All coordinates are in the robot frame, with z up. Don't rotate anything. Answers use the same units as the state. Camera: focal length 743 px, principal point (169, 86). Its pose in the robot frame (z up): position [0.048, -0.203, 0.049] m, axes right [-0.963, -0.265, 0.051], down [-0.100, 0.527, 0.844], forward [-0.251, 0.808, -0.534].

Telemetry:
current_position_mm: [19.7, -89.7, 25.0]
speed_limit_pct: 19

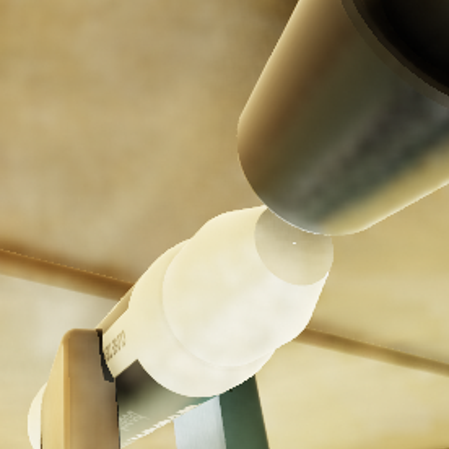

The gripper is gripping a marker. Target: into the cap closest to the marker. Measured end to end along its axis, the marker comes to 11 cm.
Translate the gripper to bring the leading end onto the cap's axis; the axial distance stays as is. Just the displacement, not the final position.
[-0.2, 0.0, -5.9]
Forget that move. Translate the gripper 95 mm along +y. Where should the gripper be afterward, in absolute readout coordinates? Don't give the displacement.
[19.7, 5.3, 25.0]
